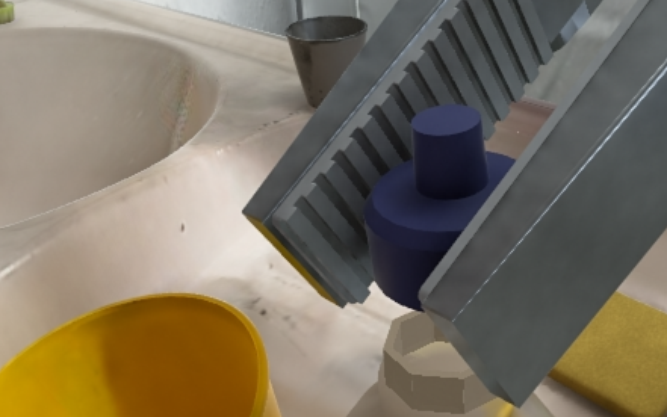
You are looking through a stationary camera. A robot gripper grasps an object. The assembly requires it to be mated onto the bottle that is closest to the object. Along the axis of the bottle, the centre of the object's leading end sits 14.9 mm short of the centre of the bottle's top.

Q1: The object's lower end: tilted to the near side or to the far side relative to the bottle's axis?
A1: Far side

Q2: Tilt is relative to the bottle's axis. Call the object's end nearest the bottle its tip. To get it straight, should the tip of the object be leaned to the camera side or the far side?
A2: Lean it 2° to the camera side.

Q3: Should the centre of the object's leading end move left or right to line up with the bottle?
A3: Left

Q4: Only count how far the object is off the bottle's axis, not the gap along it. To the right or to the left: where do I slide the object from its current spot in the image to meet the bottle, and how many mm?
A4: To the left, 2.2 mm

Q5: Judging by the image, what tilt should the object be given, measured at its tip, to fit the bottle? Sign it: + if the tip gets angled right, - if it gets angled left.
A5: -4°

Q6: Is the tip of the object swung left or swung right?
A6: It's swung right.

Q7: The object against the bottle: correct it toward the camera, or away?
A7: away

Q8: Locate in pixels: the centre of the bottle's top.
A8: (446, 338)

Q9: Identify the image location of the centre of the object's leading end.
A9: (459, 261)

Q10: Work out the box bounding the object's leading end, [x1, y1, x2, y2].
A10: [372, 214, 548, 314]

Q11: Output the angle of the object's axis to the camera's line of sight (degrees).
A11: 56

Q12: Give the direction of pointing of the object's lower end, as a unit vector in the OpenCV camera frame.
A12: [0.11, 0.80, 0.58]

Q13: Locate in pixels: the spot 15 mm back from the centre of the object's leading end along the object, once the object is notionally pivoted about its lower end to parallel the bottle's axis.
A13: (458, 165)

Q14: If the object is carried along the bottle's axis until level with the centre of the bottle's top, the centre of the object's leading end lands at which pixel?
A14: (461, 343)

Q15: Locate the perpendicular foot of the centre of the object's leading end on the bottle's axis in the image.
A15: (444, 255)
